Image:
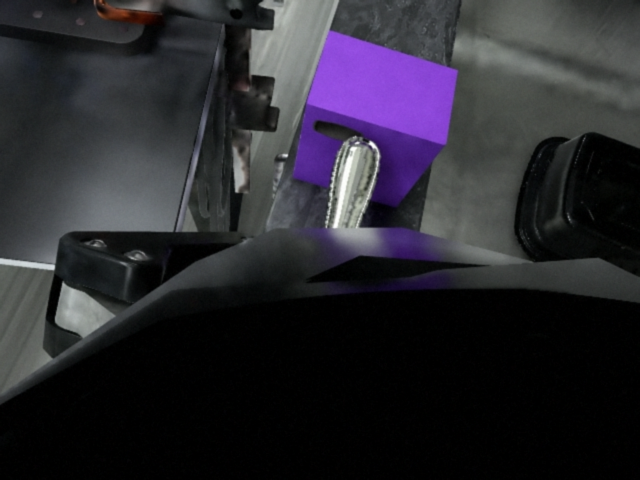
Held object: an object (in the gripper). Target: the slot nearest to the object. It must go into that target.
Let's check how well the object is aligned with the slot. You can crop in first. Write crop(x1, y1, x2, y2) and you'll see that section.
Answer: crop(300, 100, 450, 250)
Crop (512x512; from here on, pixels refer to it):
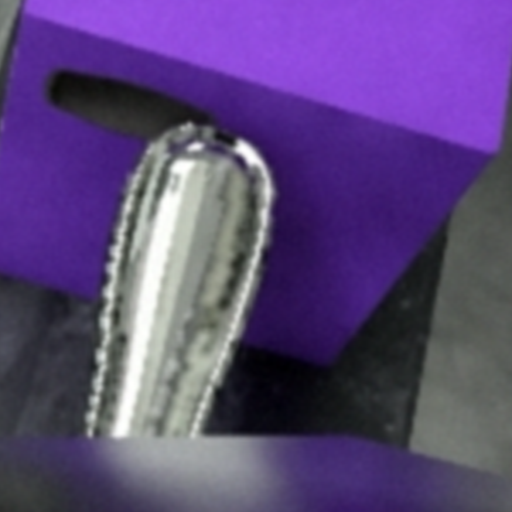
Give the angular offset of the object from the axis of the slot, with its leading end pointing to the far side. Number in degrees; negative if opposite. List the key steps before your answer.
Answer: Leading end at (216, 134)
30 mm back along its center line: (162, 342)
If it were straight, that would be at (168, 330)
The difference has a component of 14.4 px to the far side
At about 3.64 px/mm, that's 14.4 / 3.64 = 4.0 mm
Its tail end leans asin(4.0 / 30) = 8° that way, so its leading end points to the near side
So: -8
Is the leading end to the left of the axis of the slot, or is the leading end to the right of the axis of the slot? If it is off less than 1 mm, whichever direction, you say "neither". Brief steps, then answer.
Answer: Leading end at (216, 134), slot at (130, 109)
Gap along the axis ≈ 1.7 mm
Pushed straight in, it lands at (218, 123)
Its miss has a component of 89.4 px right
Scale that way ≈ 7.49 px/mm
Offset = 89.4 / 7.49 = 11.9 mm
So: Right
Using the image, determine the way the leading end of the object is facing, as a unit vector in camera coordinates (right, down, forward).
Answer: [0.25, -0.94, 0.23]
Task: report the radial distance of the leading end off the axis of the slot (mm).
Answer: 12.1
